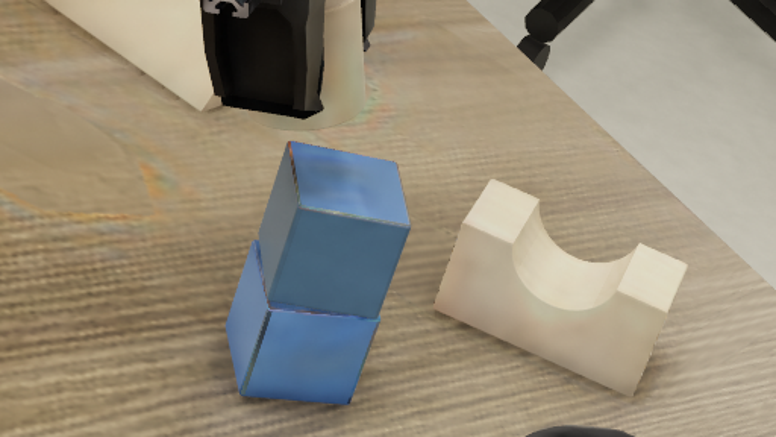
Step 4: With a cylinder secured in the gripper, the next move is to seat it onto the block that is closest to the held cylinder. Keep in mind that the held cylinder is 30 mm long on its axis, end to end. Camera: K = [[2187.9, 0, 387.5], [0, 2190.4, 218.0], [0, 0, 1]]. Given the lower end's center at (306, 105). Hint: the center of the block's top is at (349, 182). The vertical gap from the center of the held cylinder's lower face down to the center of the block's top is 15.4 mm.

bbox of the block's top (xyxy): [286, 138, 413, 227]
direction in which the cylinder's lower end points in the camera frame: [0.05, 0.88, 0.48]
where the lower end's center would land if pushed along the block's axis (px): (289, 156)
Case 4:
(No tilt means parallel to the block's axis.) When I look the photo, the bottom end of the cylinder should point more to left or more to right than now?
left
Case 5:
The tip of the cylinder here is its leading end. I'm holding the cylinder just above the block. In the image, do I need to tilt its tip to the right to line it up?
No
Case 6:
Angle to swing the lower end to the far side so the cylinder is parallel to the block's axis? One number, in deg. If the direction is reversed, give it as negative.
2
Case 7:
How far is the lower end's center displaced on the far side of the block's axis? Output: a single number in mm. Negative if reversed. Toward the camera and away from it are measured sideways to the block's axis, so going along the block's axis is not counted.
2.4
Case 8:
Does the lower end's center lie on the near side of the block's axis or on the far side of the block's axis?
far side
